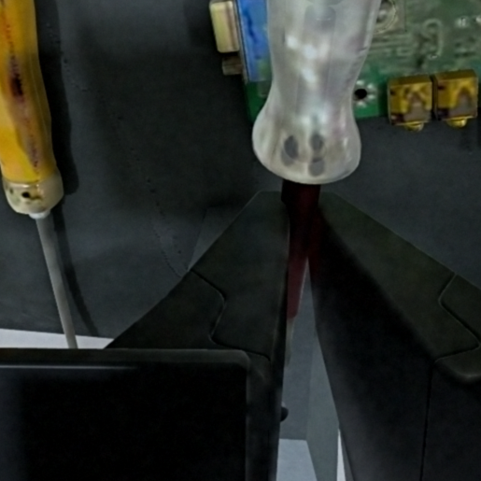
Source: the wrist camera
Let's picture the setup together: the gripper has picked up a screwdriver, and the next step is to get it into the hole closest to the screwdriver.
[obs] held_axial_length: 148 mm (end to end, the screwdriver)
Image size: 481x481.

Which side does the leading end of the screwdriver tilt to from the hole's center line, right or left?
left
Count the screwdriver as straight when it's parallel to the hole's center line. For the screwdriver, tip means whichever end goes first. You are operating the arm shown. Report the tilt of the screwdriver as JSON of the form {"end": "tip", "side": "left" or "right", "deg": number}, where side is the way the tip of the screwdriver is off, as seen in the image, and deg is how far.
{"end": "tip", "side": "left", "deg": 10}
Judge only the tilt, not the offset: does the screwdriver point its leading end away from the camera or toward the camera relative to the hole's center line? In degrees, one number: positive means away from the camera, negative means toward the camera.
14
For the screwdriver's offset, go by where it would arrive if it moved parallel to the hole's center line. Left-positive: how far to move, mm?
3.4 mm
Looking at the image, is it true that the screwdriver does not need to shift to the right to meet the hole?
Yes
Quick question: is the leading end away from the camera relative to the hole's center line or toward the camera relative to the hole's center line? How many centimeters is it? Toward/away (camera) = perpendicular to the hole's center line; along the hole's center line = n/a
0.07 cm toward
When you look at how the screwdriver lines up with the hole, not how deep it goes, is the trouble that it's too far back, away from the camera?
No
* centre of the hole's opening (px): [274, 411]
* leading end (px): [279, 369]
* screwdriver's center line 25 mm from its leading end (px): [287, 305]
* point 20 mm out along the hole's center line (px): [257, 350]
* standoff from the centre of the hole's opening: 1.36 cm
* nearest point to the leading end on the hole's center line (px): [263, 371]
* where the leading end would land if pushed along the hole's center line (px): [290, 409]
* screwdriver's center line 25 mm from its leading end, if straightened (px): [256, 284]
